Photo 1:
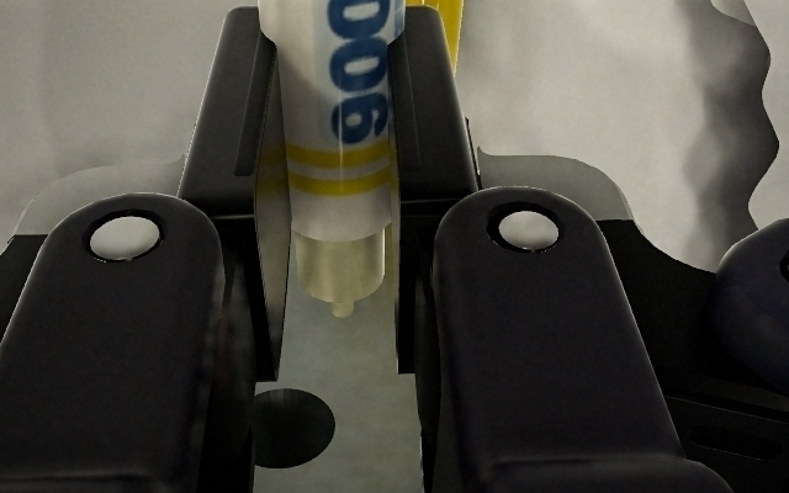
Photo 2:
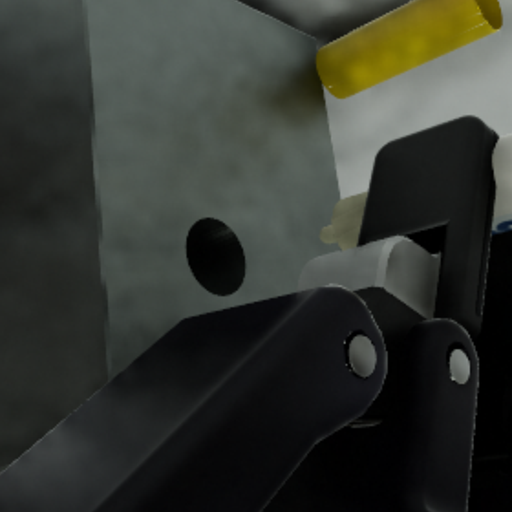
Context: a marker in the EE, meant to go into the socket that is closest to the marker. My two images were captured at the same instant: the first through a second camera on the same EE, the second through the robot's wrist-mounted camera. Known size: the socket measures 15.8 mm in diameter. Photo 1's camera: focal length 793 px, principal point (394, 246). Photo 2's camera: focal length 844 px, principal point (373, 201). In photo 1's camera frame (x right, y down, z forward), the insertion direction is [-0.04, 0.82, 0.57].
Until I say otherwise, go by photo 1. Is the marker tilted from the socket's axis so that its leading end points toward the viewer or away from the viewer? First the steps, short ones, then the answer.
If it were straight, the marker would be seen about 51° from end-on
It's seen about 45° from end-on
Its tail end leans 51 - 45 = 6° toward the viewer, so its leading end points away from the viewer
So: Away
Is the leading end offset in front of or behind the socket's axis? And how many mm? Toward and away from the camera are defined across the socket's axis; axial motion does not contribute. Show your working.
Photo 1: leading end at (342, 314), socket at (282, 426)
Photo 2: leading end at (321, 236), socket at (216, 256)
Let g be the gap along the axis, d the offset away from photo 1's camera, and s the offset to the right in photo 1
s ≈ 9.1 mm
In photo 1 it looks 14.5 mm out along the axis: 0.68 g + 0.73 d - 0.04 s = 14.5
In photo 2 it looks 3.7 mm across the axis (down is positive): -0.76 d + 0.65 s = 3.7
Solving: g = 18.7 mm, d = 2.9 mm
So: Behind, 2.9 mm
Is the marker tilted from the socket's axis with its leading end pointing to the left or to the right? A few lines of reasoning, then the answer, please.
Leading end at (342, 314)
30 mm back along its center line: (336, 129)
If it were straight, that would be at (342, 118)
The difference has a component of 7.6 px to the left
At about 8.57 px/mm, that's 7.6 / 8.57 = 0.9 mm
Its tail end leans asin(0.9 / 30) = 2° that way, so its leading end points to the right
So: Right
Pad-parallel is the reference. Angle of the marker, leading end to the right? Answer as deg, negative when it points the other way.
-1
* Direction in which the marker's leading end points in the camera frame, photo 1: [-0.02, 0.77, 0.64]
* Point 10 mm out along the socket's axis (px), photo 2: (253, 242)
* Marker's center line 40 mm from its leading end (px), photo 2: (500, 185)
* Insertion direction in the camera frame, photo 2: [-0.80, 0.30, 0.52]
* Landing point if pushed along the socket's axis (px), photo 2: (251, 262)
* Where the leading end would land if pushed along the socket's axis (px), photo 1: (342, 409)
